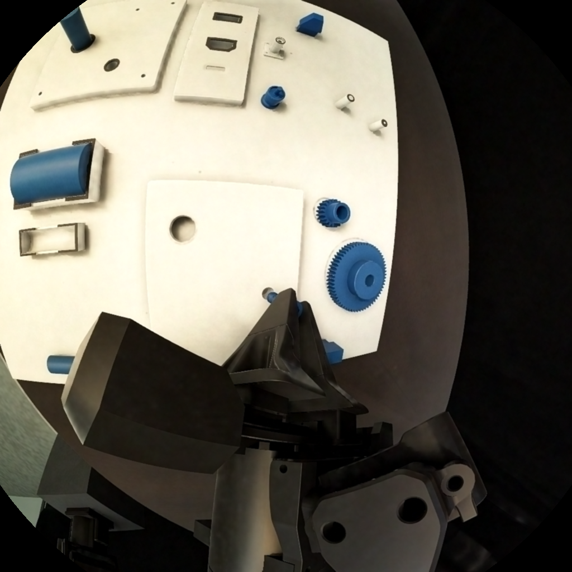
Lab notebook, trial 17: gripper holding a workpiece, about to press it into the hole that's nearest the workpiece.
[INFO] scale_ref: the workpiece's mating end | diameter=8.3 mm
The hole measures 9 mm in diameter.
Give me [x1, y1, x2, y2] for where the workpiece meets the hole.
[220, 250, 320, 350]
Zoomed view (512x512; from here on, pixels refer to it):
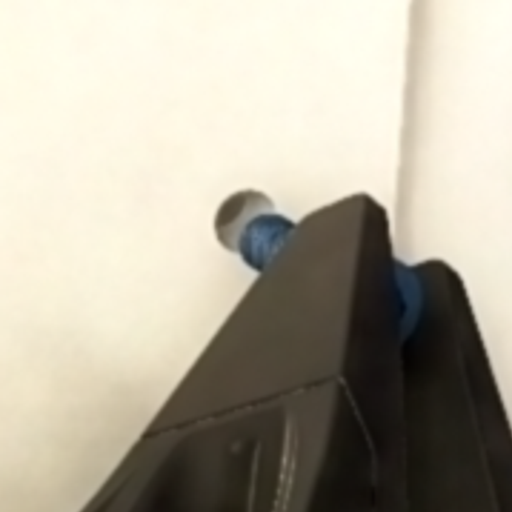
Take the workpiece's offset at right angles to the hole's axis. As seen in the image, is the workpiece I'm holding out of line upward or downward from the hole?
downward
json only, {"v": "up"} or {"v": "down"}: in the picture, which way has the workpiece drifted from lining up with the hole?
{"v": "down"}
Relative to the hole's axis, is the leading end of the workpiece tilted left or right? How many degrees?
Hard to tell from this view: probably between 19° left and 9° right. A closer look or another angle would help.
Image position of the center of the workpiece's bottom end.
[265, 240]
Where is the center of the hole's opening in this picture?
[246, 222]
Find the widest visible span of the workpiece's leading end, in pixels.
60
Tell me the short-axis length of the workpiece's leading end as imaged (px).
49
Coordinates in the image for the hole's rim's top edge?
[246, 190]
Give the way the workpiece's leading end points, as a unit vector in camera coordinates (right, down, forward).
[-0.54, -0.27, 0.80]
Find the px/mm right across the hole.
6.9
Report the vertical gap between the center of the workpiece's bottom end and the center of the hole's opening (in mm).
1.1
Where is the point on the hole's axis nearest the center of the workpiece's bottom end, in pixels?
[249, 224]
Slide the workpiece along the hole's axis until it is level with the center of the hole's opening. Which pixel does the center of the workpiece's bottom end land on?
[262, 238]
